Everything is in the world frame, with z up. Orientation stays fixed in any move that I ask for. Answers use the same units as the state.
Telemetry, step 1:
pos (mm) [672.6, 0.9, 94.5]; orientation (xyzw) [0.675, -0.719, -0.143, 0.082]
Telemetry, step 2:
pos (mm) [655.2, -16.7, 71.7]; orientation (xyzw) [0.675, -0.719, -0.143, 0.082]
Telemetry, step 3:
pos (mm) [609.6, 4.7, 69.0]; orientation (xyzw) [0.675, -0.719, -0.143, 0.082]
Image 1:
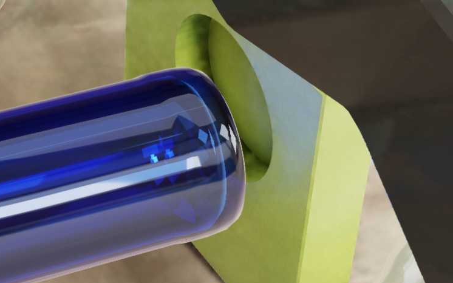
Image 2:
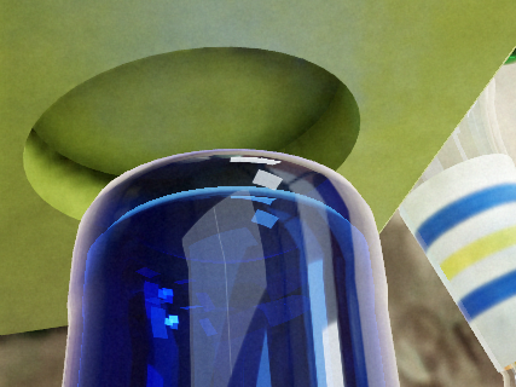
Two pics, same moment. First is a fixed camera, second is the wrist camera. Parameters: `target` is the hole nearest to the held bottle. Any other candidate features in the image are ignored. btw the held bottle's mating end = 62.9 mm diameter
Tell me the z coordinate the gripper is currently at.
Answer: 69.0 mm
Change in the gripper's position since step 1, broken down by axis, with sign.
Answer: [-63.0, 3.8, -25.5]
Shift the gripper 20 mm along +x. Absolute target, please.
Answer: [629.6, 4.7, 69.0]
